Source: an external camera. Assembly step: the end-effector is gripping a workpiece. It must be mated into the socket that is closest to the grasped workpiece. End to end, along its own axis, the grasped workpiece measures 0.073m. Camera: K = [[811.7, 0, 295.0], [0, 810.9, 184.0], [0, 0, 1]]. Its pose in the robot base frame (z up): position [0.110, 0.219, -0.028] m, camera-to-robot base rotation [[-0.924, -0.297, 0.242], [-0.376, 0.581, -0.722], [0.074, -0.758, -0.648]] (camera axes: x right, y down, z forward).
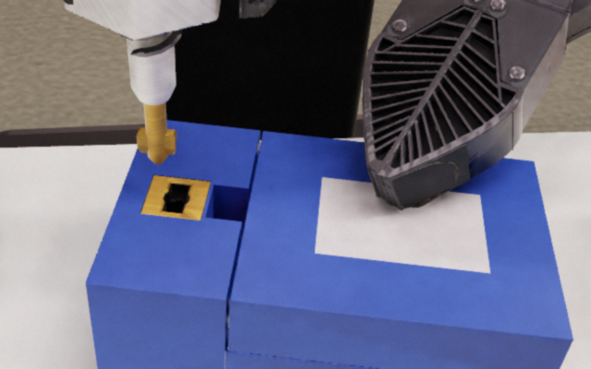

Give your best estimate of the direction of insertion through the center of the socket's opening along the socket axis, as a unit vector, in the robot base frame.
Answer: [0.00, 0.00, -1.00]
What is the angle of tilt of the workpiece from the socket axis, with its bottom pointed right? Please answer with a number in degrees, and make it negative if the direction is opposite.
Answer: +0.7
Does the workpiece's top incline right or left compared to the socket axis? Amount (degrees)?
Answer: left, 0.7 degrees
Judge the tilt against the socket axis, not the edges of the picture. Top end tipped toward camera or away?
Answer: toward
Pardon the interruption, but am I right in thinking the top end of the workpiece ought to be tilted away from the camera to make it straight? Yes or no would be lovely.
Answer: Yes
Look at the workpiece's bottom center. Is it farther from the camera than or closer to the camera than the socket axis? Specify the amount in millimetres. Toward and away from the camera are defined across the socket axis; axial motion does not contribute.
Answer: farther, 3 mm
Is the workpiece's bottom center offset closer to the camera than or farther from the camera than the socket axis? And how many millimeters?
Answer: farther, 3 mm
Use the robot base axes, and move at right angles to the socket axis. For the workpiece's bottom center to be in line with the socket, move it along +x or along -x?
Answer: -x
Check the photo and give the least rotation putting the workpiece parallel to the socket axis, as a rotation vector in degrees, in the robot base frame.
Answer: [4, 2, 0]
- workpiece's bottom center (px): (158, 161)
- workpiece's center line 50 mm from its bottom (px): (149, 17)
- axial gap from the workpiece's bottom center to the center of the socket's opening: 11 mm
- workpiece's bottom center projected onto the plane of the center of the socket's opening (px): (159, 190)
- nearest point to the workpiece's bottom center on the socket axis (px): (175, 167)
